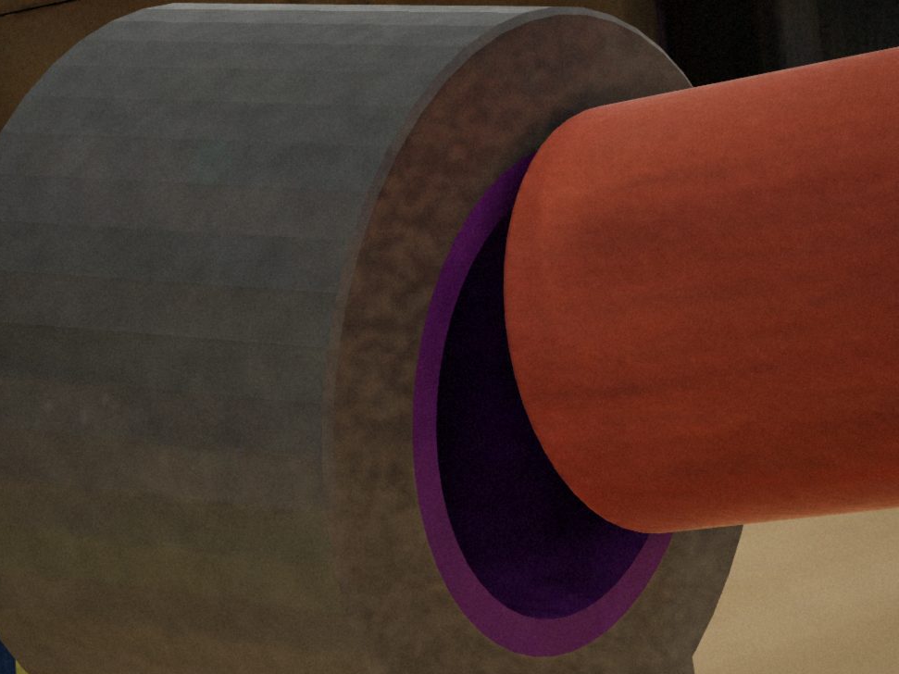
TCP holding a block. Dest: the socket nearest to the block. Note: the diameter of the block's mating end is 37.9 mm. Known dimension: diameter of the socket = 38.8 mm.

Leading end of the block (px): (630, 320)
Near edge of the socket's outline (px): (437, 392)
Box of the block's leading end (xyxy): [500, 106, 750, 534]
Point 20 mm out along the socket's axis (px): (765, 416)
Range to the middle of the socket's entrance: 31.5 cm
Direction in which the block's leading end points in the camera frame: [-0.78, 0.12, 0.61]
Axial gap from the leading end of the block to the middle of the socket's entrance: 5 mm
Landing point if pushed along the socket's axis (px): (583, 316)

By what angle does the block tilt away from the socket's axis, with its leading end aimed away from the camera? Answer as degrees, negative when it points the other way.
+3

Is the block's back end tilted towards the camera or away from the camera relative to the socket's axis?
Towards

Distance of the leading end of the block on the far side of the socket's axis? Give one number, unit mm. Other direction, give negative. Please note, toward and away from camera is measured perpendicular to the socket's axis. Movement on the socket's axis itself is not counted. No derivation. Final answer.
+2

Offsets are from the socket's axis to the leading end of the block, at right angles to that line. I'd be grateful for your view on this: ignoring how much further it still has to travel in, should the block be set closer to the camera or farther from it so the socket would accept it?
closer
